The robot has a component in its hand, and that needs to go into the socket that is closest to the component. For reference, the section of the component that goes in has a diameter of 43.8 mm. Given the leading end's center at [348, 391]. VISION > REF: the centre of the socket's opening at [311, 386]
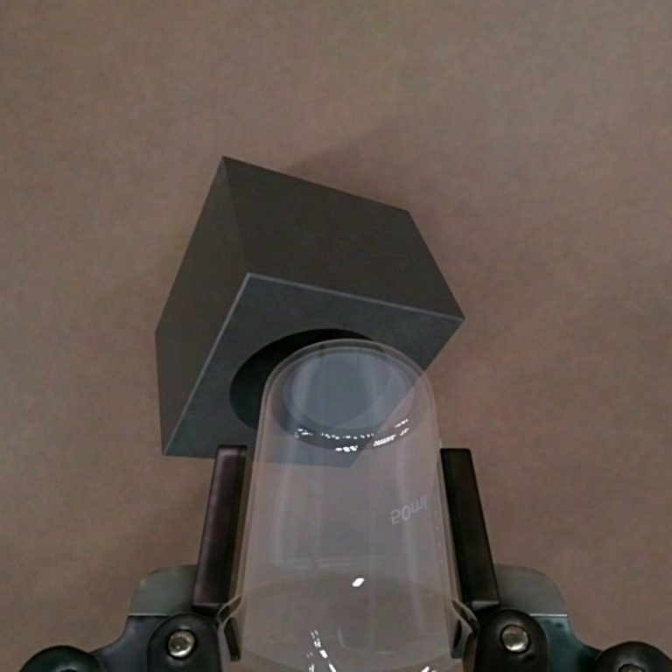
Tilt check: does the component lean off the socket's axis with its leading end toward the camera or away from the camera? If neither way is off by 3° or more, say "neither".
Away

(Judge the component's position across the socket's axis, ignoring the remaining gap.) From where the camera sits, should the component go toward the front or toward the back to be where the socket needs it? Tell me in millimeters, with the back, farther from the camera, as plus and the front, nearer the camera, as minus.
+16.5 mm

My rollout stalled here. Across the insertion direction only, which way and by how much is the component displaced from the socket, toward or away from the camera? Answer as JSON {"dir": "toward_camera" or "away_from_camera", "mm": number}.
{"dir": "toward_camera", "mm": 16.5}

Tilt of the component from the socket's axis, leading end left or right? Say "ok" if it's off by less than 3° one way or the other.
Right

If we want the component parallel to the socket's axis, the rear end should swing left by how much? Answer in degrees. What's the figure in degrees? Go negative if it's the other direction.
-14

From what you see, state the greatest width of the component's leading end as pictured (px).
159 px

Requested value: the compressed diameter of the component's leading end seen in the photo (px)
104 px

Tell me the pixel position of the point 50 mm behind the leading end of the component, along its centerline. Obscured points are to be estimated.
[346, 578]

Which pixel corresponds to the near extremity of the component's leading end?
[335, 335]

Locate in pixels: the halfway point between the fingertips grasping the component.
[344, 473]

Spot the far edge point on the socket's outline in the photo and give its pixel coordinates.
[325, 430]

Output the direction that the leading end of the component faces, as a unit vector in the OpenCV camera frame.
[0.02, -0.70, 0.72]

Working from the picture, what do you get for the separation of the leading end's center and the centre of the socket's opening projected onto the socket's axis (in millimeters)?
18.0 mm

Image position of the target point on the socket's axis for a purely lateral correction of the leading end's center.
[324, 436]

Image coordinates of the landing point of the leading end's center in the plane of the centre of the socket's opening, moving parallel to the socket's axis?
[332, 342]
